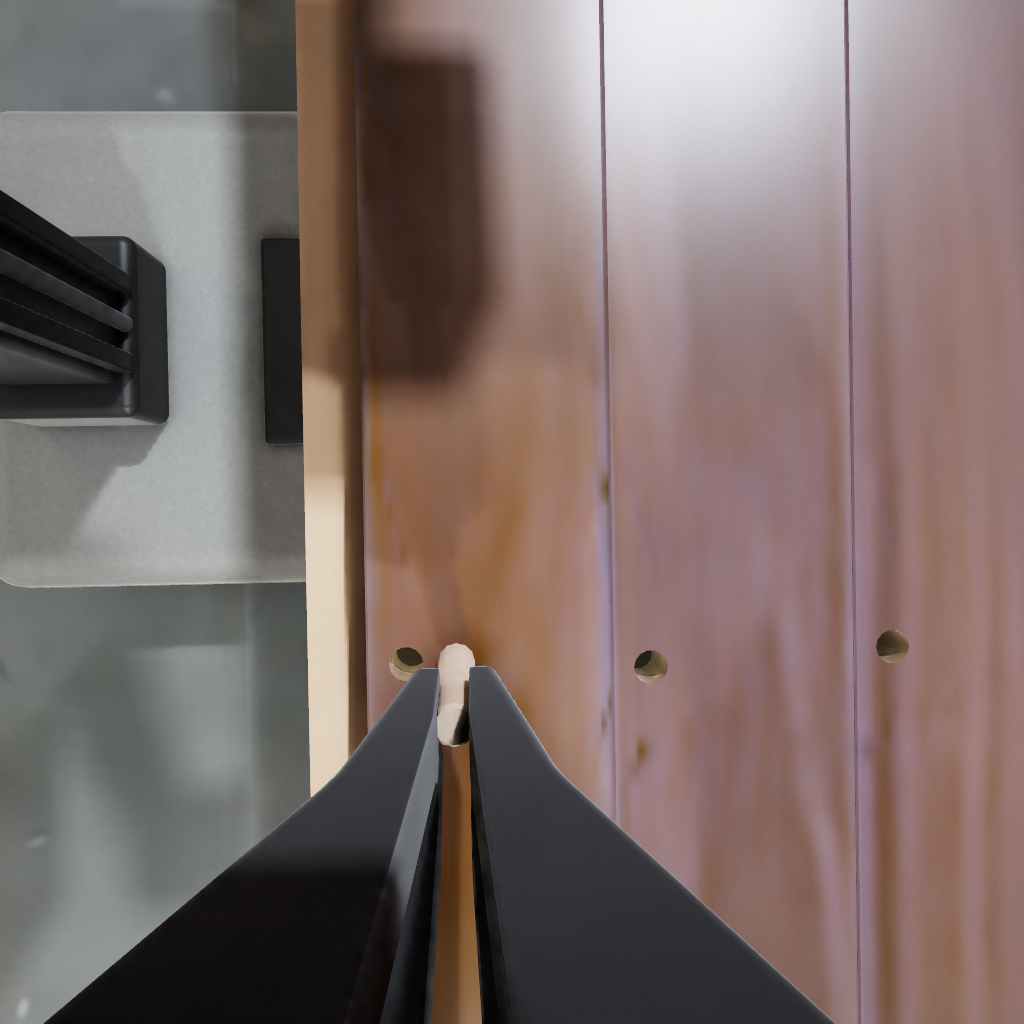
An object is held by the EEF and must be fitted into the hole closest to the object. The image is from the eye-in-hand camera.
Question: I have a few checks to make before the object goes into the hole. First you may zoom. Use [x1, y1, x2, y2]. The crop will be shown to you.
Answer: [340, 590, 540, 790]
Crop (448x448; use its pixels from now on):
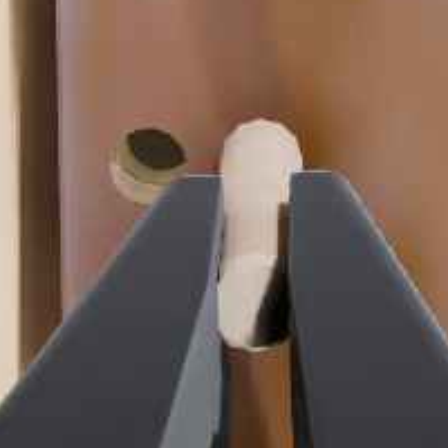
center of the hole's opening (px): (148,166)
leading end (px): (261,156)
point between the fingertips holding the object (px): (259,255)
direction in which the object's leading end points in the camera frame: [-0.05, -0.10, 0.99]
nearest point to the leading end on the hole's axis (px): (145,173)
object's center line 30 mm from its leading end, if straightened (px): (248,259)
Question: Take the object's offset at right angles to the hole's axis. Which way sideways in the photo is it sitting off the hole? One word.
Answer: right
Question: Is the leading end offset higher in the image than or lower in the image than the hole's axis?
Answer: higher
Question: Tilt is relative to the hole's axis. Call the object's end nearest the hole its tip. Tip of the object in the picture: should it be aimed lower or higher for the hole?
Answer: lower
